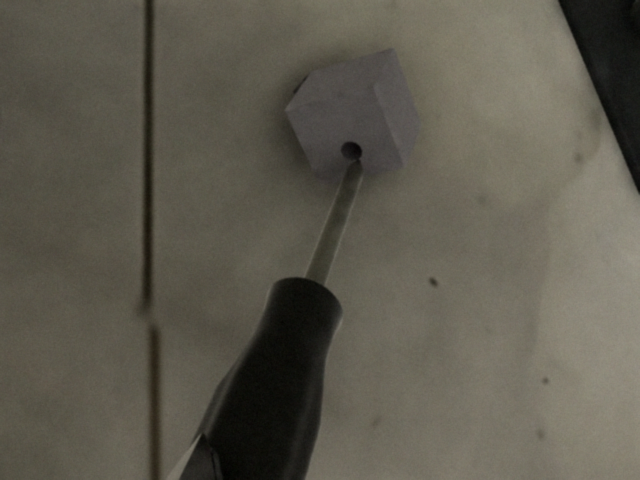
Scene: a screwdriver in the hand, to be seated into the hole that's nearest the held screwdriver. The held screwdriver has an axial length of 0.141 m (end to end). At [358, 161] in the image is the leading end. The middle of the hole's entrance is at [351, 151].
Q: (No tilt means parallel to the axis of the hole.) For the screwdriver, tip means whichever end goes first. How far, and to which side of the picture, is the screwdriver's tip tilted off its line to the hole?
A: 2.3° to the left

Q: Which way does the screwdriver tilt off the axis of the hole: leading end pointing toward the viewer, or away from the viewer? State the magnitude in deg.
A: 3.9 degrees away

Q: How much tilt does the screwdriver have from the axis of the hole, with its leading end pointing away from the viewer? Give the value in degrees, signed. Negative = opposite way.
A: 3.9
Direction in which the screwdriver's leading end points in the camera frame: [0.23, -0.58, 0.78]
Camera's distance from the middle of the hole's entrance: 19.7 cm
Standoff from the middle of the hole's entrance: 3.0 mm
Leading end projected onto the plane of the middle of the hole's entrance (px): [361, 155]
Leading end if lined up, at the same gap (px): [348, 156]
